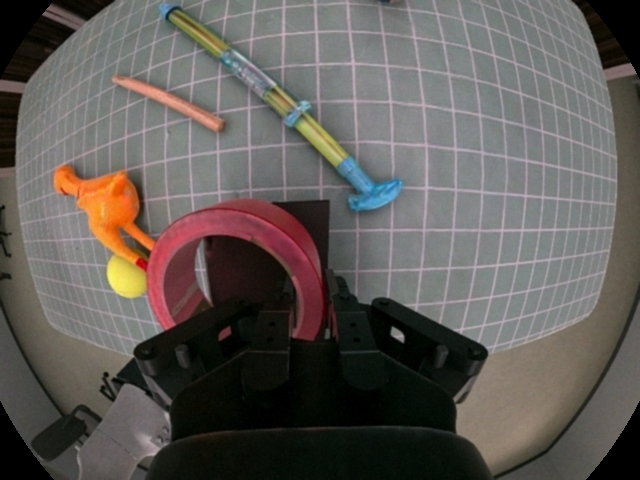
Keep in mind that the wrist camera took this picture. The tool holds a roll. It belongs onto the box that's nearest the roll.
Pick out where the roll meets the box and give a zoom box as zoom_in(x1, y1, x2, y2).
zoom_in(140, 160, 430, 450)
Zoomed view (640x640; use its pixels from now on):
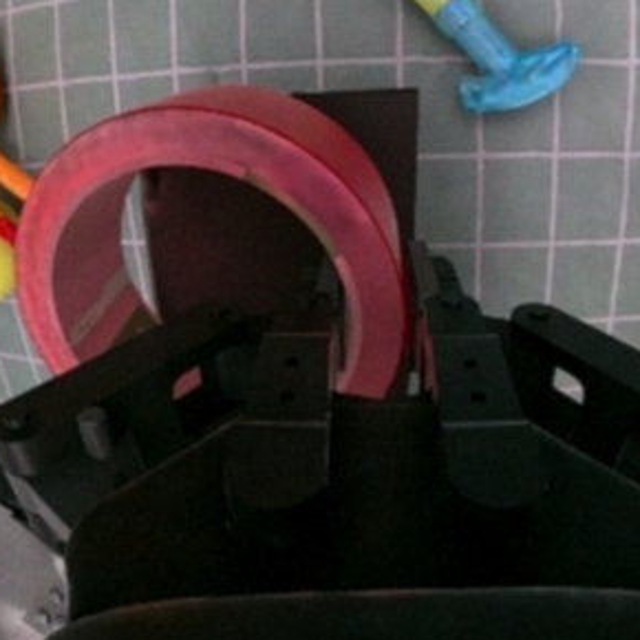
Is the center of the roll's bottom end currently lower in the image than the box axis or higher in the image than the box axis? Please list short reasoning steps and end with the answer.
Leading end at (234, 251), box at (270, 261)
Gap along the axis ≈ 13.3 mm
Pushed straight on, it lands at (246, 237)
Its miss has a component of 23.7 px toward the top of the picture
Scale that way ≈ 2.73 px/mm
Offset = 23.7 / 2.73 = 8.7 mm
Answer: higher
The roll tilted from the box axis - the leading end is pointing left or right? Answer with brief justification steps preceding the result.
Leading end at (234, 251)
30 mm back along its center line: (210, 296)
If it were straight, that would be at (199, 291)
The difference has a component of 10.0 px right
At about 3.37 px/mm, that's 10.0 / 3.37 = 3.0 mm
Its rear end leans asin(3.0 / 30) = 6° that way, so its leading end points left
Answer: left
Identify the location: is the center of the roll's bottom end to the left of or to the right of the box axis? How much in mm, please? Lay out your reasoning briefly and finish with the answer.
Leading end at (234, 251), box at (270, 261)
Gap along the axis ≈ 13.3 mm
Pushed straight on, it lands at (246, 237)
Its miss has a component of 22.2 px left
Scale that way ≈ 2.77 px/mm
Offset = 22.2 / 2.77 = 8.0 mm
Answer: left, 8.0 mm
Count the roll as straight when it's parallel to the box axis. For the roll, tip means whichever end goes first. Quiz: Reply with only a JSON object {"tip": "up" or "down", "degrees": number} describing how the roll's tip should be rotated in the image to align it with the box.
{"tip": "down", "degrees": 2}
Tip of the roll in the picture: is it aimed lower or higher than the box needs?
higher
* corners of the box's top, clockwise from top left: (130, 94), (420, 94), (409, 405), (167, 381)
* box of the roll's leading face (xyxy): [88, 84, 398, 383]
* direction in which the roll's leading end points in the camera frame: [-0.06, -0.28, 0.96]
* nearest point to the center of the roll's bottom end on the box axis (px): (260, 277)
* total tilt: 6°
